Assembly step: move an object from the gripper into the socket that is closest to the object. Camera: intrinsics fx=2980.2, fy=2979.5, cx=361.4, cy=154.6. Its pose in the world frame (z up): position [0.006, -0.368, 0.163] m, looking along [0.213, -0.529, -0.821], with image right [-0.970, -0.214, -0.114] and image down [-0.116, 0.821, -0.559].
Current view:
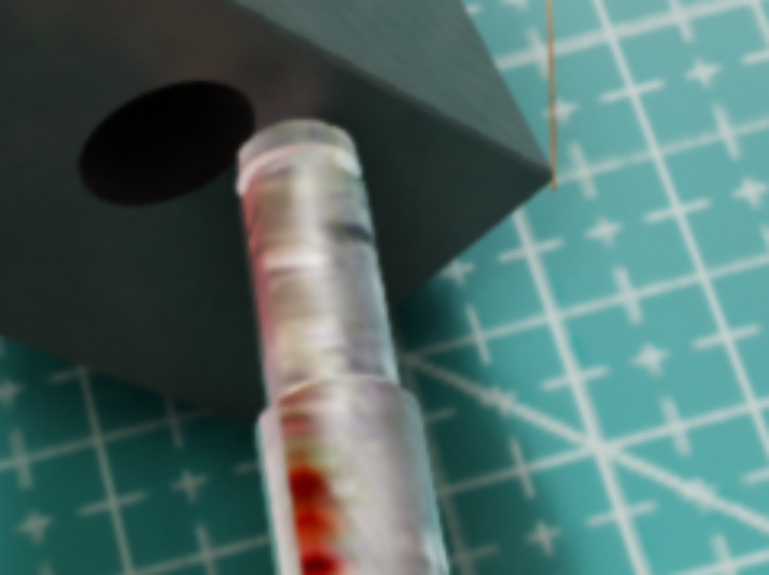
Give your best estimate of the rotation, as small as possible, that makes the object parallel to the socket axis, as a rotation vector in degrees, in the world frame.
[0, 0, 13]
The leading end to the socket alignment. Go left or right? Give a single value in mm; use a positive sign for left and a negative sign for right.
6
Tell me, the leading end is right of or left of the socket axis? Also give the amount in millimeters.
6 mm right
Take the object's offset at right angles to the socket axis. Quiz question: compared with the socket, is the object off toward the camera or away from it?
Away from it
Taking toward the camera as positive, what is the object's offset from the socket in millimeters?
-3 mm
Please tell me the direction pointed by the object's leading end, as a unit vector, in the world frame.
[0.35, -0.94, 0.00]
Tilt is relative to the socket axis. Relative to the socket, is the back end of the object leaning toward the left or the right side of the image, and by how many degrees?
Toward the left side, 13 degrees
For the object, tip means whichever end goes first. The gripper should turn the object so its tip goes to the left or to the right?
So the tip goes to the left.
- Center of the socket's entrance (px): [167, 144]
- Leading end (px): [293, 147]
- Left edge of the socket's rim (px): [82, 183]
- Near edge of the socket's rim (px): [142, 94]
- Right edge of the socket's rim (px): [252, 105]
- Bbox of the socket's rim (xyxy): [78, 81, 255, 205]
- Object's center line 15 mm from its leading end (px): [330, 379]
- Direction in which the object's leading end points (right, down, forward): [-0.14, -0.81, 0.57]
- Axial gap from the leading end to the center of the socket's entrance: 1 mm
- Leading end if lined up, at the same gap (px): [175, 163]
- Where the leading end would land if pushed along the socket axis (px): [285, 129]
